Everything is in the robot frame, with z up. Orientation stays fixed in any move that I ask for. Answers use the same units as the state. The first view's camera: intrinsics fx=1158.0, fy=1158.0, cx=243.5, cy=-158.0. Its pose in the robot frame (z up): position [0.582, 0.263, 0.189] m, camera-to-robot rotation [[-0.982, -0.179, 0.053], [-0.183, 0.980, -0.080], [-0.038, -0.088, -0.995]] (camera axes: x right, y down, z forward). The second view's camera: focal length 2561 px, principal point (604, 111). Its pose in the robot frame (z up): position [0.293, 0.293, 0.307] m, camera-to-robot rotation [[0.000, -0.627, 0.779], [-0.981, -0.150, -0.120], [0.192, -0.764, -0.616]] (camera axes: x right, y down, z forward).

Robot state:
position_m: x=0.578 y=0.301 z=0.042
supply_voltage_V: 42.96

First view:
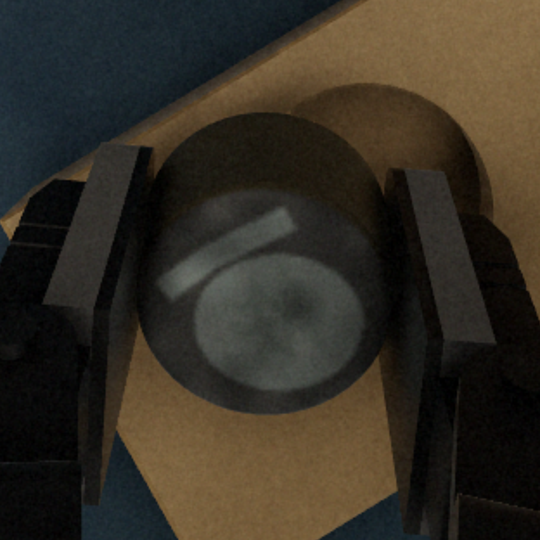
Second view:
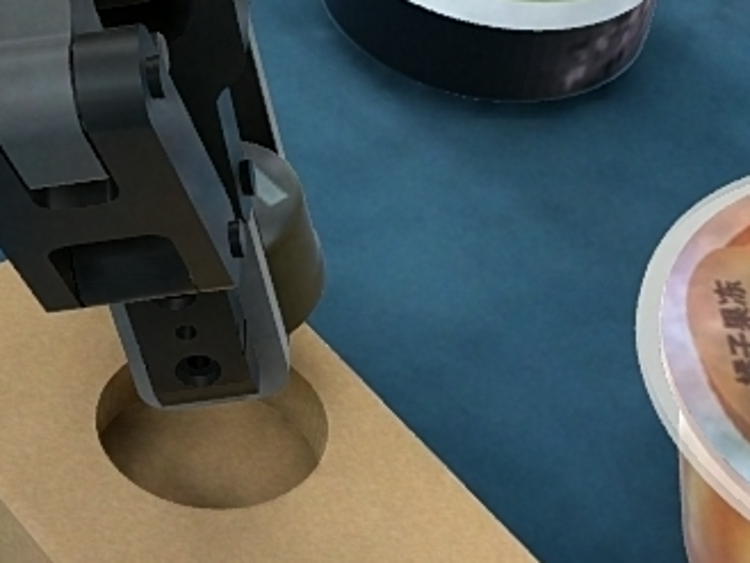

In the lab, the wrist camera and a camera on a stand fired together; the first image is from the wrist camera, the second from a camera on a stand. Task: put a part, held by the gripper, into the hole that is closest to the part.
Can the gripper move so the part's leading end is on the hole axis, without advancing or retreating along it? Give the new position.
x=0.564 y=0.300 z=0.042
